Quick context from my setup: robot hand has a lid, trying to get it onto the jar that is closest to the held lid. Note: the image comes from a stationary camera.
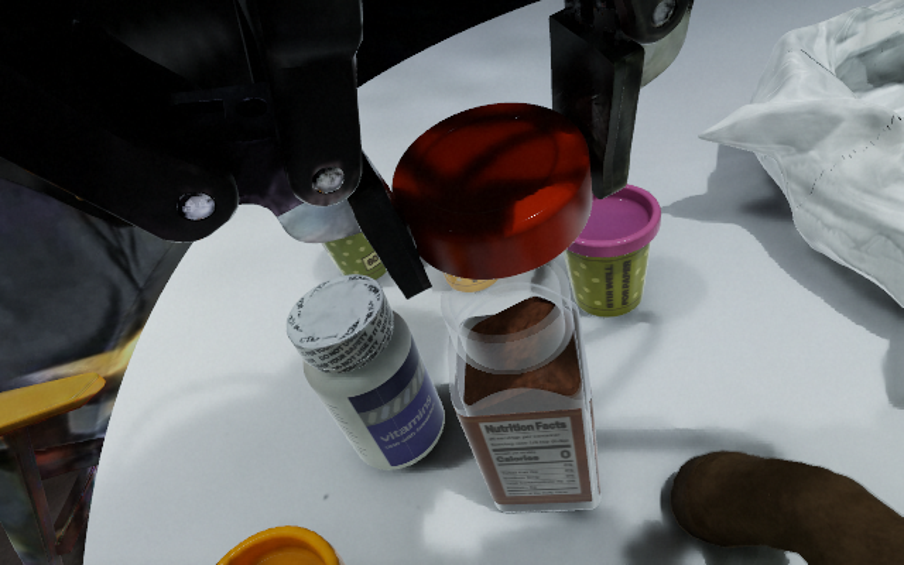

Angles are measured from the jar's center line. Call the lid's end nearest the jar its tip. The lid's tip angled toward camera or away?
away
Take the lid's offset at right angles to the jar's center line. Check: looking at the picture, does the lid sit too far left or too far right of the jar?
Too far right
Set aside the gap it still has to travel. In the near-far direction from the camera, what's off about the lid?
It's too near the camera.
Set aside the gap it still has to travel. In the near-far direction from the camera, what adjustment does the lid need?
Move it farther from the camera.
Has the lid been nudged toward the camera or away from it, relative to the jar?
Toward it
